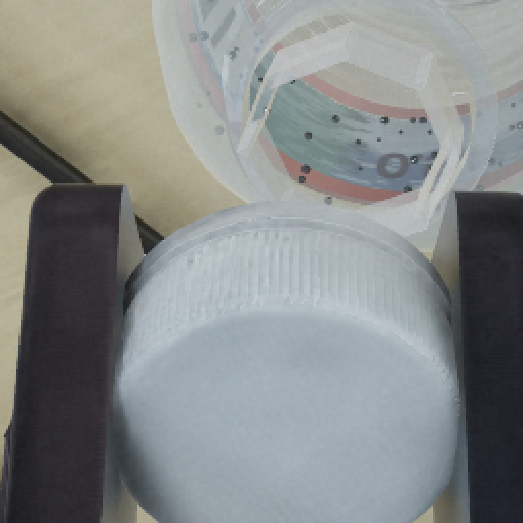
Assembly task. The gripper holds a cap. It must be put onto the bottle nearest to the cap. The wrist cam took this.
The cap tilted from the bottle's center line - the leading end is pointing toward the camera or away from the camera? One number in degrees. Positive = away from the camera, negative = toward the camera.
-4
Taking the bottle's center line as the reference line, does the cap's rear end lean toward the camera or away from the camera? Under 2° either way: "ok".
Away
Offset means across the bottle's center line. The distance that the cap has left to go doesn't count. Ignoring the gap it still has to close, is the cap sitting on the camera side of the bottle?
No
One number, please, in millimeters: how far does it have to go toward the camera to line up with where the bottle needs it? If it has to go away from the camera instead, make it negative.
+2.4 mm
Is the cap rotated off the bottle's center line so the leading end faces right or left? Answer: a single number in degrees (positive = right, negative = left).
-11
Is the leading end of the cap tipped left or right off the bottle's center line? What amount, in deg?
11° left
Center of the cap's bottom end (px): [284, 345]
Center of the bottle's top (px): [345, 155]
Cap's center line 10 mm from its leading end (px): [284, 427]
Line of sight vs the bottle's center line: 24°
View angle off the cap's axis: 39°
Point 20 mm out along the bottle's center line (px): [317, 241]
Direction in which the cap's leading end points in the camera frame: [0.02, -0.61, 0.80]
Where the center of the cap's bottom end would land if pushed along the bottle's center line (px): [340, 175]
